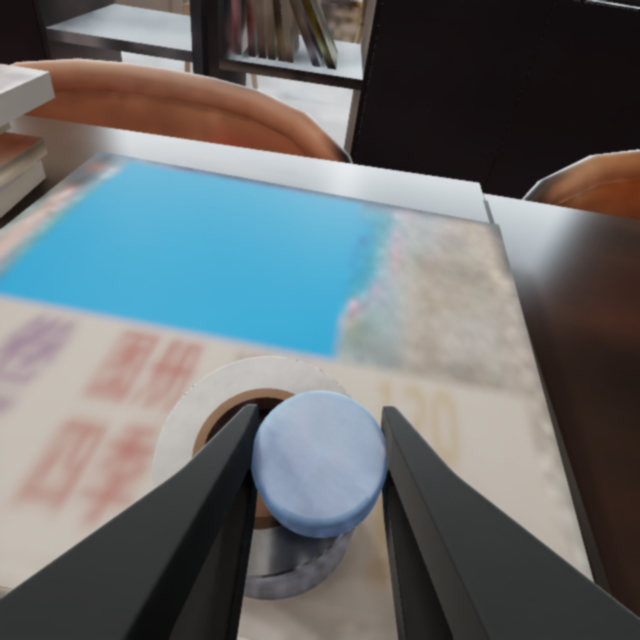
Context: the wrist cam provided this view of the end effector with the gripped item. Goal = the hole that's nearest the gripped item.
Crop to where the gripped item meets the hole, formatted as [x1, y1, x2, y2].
[80, 270, 450, 640]
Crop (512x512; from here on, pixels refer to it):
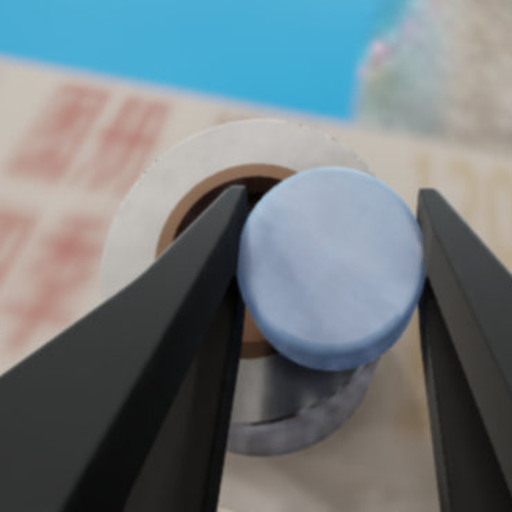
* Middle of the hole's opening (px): [251, 253]
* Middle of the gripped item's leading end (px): [332, 277]
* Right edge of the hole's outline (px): [333, 253]
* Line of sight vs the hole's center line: 17°
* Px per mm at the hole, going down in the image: 5.3
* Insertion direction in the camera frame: [0.03, 0.51, 0.86]
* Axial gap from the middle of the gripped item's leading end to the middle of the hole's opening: 5 mm
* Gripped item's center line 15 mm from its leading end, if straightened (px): [329, 255]
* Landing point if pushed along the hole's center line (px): [333, 284]
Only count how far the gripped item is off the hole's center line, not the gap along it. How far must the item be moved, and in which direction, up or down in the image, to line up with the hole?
6 mm up
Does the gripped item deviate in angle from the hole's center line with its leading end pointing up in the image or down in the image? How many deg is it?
Down, 1°
